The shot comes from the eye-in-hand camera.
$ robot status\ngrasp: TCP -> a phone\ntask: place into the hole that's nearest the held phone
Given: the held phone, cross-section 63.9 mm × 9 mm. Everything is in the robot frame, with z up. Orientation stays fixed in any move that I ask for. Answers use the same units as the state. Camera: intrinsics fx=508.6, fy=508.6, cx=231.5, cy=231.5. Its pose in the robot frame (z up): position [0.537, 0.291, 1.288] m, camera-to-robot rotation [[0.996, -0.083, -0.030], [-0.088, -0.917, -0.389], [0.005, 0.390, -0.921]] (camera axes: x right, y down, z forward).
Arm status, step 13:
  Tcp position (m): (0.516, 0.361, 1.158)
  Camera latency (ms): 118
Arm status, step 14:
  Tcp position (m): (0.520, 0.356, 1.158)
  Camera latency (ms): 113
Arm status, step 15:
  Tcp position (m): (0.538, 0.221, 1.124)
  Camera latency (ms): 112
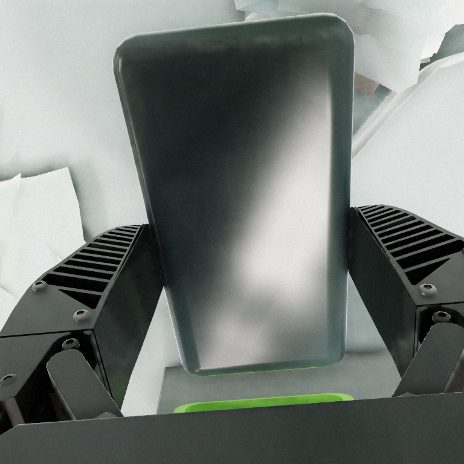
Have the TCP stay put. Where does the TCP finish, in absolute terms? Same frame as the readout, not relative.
(0.538, 0.221, 1.124)

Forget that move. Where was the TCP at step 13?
(0.516, 0.361, 1.158)
